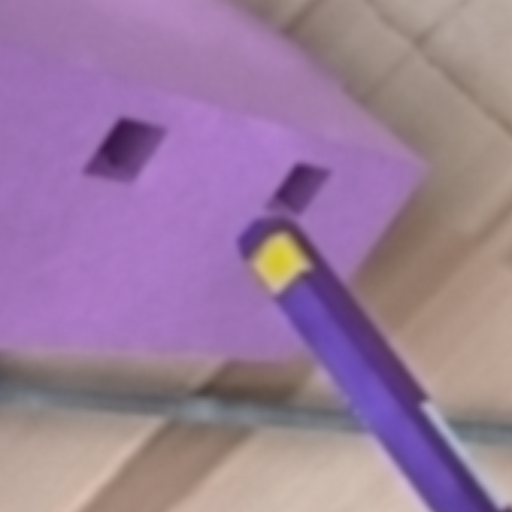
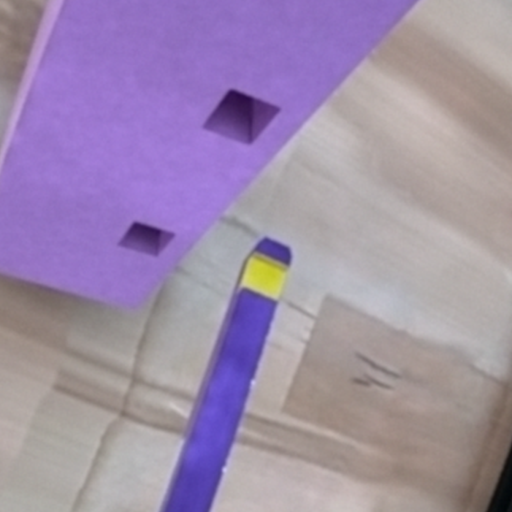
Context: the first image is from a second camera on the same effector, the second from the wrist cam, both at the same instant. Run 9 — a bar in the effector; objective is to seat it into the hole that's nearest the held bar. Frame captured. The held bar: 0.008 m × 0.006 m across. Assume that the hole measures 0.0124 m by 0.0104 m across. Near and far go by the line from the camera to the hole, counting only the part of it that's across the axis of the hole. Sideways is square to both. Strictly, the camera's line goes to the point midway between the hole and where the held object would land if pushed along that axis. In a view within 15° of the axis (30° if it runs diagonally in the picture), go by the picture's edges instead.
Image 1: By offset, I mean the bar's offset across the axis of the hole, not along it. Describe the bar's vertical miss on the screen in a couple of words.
Too far up

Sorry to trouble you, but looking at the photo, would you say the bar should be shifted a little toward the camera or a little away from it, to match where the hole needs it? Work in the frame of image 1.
away

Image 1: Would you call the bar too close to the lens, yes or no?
Yes

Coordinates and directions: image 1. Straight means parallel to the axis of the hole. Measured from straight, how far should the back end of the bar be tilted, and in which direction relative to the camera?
10.5°, toward the camera

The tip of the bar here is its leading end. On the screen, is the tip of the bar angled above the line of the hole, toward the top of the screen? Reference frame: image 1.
Yes

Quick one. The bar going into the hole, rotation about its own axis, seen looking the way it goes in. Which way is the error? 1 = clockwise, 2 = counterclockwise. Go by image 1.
2

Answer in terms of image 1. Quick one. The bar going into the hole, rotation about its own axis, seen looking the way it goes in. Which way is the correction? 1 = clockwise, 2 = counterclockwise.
1
